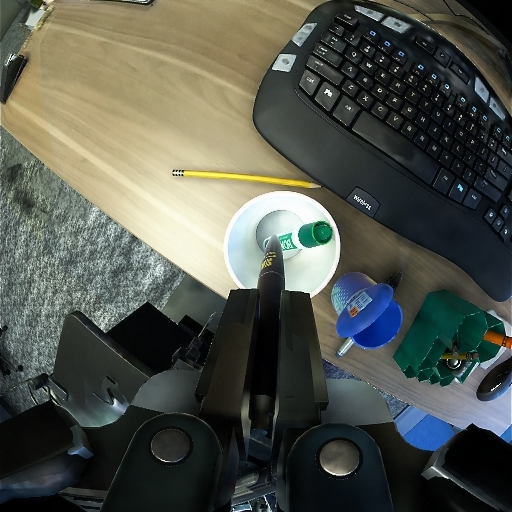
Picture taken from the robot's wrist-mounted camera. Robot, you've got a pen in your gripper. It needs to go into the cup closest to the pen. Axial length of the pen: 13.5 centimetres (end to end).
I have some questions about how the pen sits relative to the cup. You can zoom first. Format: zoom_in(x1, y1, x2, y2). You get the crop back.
zoom_in(170, 130, 380, 340)
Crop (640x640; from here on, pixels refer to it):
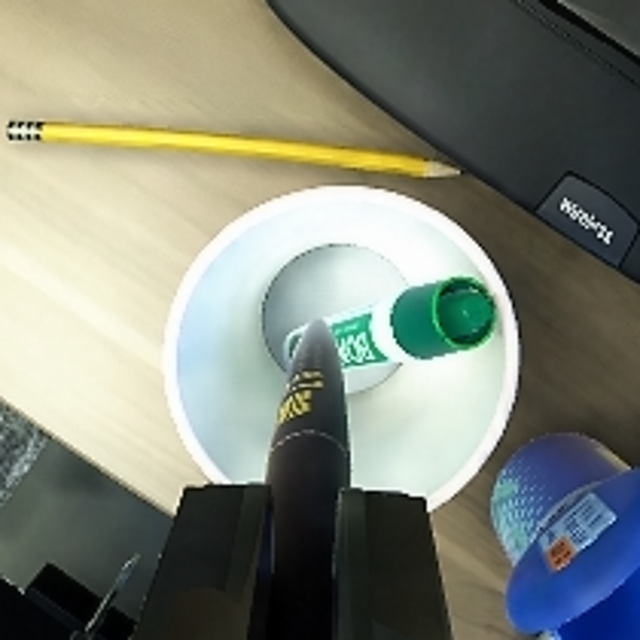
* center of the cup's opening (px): (342, 366)
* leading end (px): (318, 330)
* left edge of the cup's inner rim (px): (175, 364)
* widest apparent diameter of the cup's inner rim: 331 px
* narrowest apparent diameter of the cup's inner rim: 321 px
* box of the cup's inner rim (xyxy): [177, 201, 507, 523]
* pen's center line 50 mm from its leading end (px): (312, 413)
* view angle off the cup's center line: 9°
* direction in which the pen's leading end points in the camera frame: [0.08, -0.31, 0.95]
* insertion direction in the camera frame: [0.09, -0.19, 0.98]
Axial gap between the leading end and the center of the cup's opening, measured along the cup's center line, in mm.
Can't tell exactly from nearly end-on: roughly 23 to 44 mm. A side view would help.
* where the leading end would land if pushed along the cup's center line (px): (320, 317)
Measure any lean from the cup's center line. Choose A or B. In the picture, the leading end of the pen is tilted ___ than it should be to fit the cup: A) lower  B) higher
B
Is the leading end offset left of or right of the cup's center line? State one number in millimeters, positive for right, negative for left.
-5.6
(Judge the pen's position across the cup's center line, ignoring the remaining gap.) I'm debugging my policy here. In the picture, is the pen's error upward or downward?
Upward
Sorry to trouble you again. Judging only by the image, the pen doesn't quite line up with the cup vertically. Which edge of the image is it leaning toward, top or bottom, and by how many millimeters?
Top, 12.1 mm
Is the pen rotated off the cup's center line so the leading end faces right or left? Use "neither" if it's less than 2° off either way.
neither
